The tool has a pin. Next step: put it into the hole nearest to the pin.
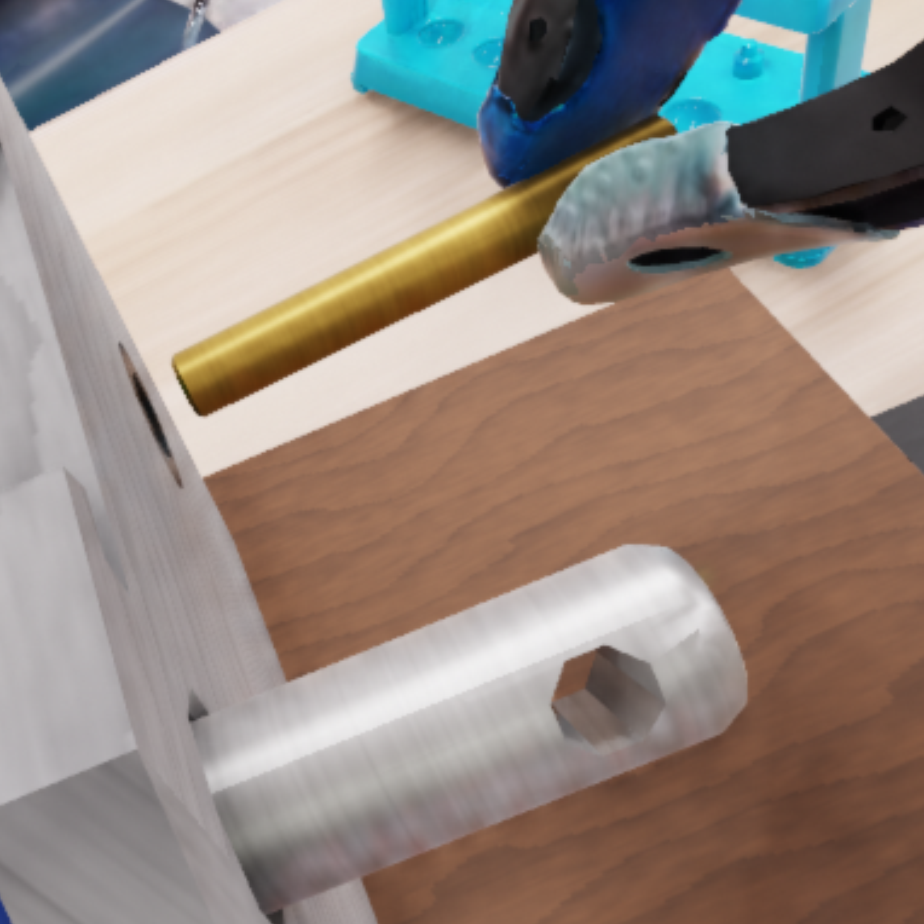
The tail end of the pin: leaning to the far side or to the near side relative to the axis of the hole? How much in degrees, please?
2 degrees to the near side
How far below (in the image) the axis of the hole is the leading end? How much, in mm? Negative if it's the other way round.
-1.4
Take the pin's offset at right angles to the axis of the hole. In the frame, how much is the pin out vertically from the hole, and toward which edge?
1.4 mm, toward the top edge
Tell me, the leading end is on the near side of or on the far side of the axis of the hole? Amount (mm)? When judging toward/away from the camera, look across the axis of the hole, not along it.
Unclear from this view: somewhere between 2.0 mm to the near side and 12.0 mm to the far side. I'd look again from closer, or from another side.
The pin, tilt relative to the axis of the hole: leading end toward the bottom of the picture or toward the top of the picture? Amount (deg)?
4 degrees down
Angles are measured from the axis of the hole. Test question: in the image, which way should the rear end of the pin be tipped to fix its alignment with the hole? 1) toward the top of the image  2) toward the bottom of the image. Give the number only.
2
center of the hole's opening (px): (149, 415)
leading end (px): (184, 388)
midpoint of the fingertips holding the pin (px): (488, 258)
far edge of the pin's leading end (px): (186, 387)
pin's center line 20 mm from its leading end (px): (343, 309)
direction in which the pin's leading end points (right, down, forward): [-0.89, 0.44, 0.09]
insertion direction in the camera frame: [-0.93, 0.37, 0.06]
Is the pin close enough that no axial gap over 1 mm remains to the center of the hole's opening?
no
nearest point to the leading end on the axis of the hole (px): (188, 400)
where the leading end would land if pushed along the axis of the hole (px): (145, 404)
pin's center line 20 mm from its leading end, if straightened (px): (348, 321)
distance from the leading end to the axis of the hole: 1.8 mm
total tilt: 5 degrees
